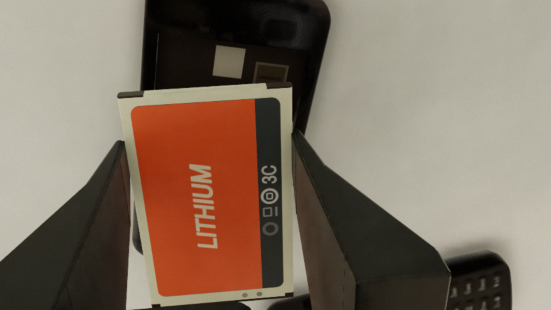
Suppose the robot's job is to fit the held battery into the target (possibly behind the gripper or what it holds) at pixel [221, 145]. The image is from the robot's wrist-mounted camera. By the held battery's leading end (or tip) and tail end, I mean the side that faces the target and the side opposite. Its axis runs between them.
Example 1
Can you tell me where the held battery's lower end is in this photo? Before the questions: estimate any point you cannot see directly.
[215, 202]
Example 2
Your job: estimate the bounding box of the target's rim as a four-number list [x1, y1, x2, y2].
[144, 32, 312, 233]
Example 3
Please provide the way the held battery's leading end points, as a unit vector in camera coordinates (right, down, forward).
[-0.09, -0.45, 0.89]
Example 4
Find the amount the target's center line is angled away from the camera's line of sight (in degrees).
31°
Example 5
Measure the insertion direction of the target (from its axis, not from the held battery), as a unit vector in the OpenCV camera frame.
[-0.08, -0.52, 0.85]
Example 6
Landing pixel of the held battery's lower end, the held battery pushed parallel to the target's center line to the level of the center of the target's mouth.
[214, 152]
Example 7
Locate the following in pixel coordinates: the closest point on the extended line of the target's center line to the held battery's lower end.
[223, 194]
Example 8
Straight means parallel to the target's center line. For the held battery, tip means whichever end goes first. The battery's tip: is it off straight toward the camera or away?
Away, by 5°.
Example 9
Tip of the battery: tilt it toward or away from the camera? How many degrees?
Toward, 5°
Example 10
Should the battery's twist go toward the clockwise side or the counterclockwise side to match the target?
clockwise
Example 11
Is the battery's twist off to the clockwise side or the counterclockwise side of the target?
counterclockwise
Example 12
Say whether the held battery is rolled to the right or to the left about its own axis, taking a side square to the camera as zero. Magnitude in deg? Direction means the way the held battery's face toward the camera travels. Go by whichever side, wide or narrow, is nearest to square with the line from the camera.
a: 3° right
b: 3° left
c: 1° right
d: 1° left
b
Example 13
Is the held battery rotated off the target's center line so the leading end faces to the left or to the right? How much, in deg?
0°
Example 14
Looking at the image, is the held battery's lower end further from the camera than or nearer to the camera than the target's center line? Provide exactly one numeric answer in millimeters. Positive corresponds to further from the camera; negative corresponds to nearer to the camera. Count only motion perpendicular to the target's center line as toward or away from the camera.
3.2
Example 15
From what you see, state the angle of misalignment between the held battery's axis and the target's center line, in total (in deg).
5°
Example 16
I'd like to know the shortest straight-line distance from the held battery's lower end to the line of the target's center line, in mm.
4.3 mm
